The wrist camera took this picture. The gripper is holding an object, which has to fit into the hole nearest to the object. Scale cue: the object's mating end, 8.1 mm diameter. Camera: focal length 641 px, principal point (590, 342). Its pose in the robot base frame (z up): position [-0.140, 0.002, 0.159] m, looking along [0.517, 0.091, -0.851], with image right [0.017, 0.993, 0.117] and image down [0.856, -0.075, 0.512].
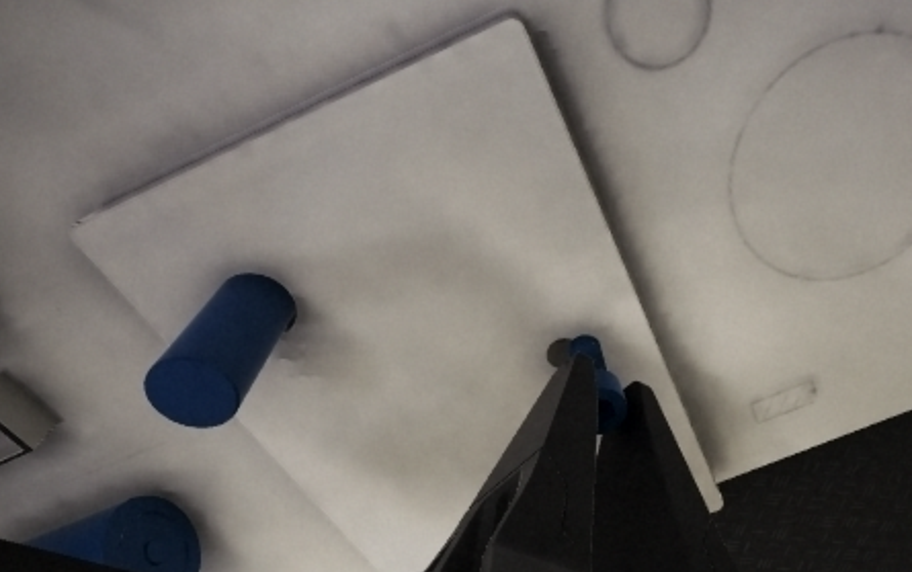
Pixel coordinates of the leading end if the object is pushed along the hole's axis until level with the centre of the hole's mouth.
(583, 344)

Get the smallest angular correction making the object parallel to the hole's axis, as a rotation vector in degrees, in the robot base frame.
[0, 1, 0]

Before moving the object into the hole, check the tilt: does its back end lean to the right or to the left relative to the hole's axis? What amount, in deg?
0°

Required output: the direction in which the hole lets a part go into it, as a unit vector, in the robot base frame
[0.00, 0.00, -1.00]

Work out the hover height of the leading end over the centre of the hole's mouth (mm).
1.3 mm

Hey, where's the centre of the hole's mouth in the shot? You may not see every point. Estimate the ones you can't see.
(564, 354)

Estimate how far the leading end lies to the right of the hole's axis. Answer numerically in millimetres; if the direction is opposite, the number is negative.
5.3

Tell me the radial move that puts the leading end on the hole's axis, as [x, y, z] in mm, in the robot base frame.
[2.4, -5.1, 0.0]

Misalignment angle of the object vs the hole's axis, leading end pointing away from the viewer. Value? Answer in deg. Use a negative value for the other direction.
1

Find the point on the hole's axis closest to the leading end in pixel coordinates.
(564, 356)

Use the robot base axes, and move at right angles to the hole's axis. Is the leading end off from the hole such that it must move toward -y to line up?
Yes

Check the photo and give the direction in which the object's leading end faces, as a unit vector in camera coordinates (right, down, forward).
[-0.12, -0.49, 0.86]

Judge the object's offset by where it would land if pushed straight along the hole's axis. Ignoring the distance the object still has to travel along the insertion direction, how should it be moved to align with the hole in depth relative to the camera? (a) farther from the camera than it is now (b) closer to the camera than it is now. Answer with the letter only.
a

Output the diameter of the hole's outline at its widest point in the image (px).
35 px

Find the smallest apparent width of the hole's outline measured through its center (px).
30 px

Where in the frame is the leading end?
(584, 347)
